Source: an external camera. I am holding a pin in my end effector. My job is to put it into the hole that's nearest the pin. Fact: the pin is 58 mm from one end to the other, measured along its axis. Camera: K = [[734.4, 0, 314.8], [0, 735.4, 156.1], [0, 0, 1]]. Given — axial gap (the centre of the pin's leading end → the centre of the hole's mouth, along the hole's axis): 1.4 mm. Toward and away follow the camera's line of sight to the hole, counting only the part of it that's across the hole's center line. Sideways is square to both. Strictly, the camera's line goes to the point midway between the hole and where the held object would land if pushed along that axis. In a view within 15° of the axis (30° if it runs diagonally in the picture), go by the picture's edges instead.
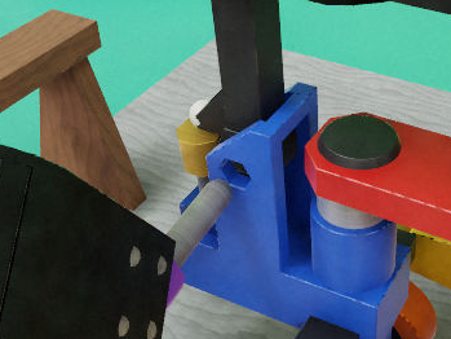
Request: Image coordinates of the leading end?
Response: (223, 187)

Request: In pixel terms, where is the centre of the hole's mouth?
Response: (235, 174)

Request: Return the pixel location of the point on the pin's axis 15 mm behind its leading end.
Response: (193, 224)

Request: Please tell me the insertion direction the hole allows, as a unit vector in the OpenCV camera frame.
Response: [0.46, -0.55, 0.69]

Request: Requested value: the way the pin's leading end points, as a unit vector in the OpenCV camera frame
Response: [0.43, -0.61, 0.66]

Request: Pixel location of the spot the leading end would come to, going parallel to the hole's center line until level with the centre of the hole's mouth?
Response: (226, 184)

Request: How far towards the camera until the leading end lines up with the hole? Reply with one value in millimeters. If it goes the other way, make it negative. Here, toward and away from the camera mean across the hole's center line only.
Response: 5.7

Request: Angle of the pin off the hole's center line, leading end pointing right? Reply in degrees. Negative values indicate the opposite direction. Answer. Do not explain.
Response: -3.8

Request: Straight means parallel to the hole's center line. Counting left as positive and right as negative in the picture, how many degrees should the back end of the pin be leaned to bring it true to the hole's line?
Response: 3.8°
